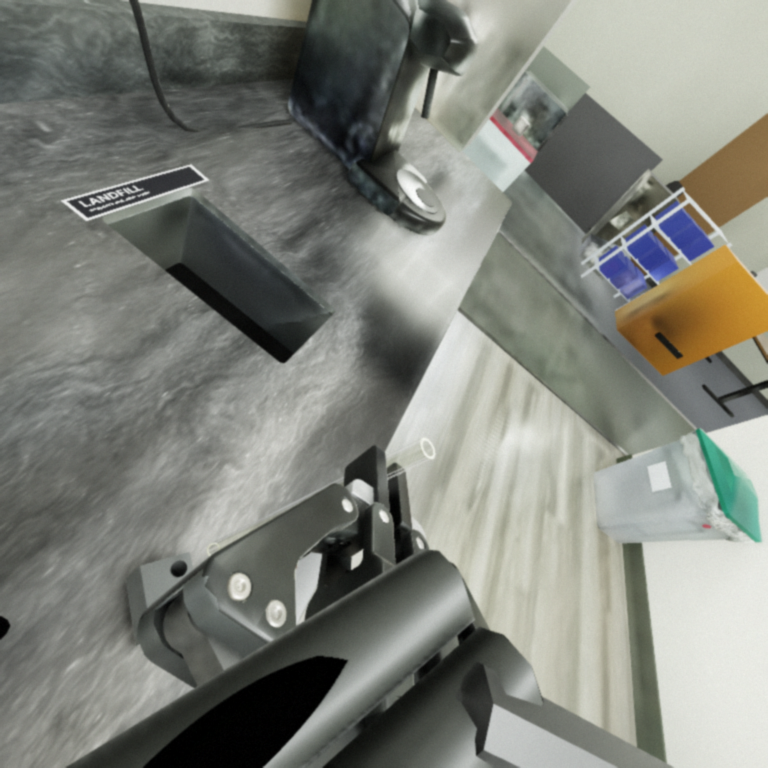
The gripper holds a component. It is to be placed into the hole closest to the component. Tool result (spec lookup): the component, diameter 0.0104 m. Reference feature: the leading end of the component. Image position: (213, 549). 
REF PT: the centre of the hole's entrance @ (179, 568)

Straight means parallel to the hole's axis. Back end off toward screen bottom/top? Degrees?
Toward screen bottom, 9°

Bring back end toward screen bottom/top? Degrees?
Toward screen top, 9°

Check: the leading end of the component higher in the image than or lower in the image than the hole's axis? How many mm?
higher, 4 mm

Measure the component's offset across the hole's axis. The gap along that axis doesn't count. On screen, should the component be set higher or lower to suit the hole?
lower

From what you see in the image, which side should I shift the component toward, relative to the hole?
The left

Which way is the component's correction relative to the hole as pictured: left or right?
Left
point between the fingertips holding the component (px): (375, 468)
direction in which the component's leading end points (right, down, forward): [-0.71, 0.46, 0.53]
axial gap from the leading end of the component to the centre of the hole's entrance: 35 mm
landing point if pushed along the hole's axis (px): (192, 567)
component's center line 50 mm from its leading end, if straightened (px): (247, 520)
